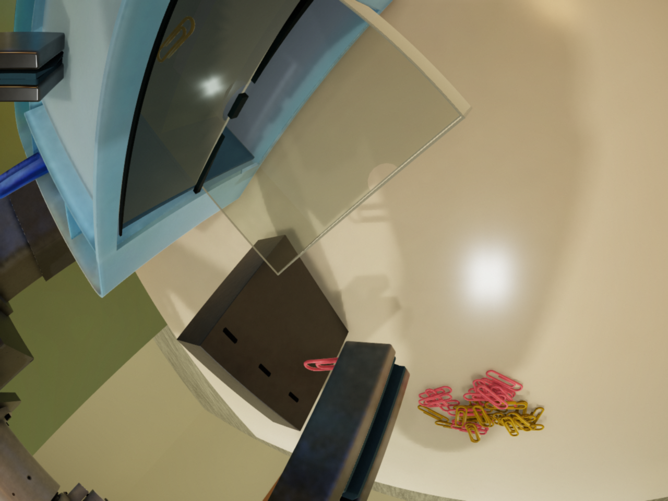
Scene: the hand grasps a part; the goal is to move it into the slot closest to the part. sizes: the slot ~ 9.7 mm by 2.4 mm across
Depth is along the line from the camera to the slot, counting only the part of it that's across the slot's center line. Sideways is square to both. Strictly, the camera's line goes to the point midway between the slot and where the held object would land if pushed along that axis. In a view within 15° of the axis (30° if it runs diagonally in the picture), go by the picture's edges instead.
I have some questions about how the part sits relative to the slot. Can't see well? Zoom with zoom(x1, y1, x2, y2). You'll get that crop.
zoom(240, 270, 370, 400)
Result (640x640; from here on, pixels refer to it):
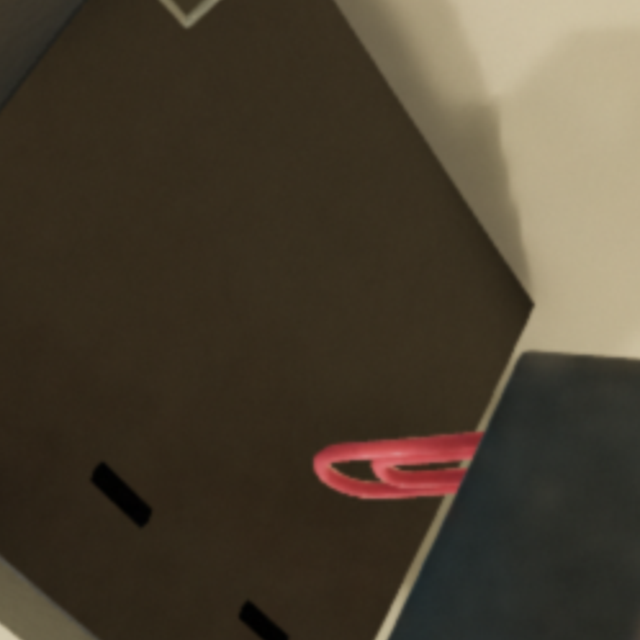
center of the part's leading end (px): (319, 474)
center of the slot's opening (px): (122, 495)
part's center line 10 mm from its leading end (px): (415, 467)
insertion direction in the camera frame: [-0.81, 0.11, 0.57]
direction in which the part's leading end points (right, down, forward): [-0.87, 0.24, 0.42]
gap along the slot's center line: 24.2 mm
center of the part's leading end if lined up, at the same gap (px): (303, 535)
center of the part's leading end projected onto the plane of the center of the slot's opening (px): (137, 441)
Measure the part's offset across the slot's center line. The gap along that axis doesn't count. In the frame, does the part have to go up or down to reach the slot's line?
It has to go down in the frame.
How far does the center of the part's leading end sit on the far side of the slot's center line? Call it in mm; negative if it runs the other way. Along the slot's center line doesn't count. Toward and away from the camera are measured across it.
0.7
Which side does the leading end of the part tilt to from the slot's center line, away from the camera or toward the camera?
toward
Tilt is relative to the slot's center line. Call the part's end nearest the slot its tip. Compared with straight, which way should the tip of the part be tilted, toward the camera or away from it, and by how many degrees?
Away from the camera, 5°
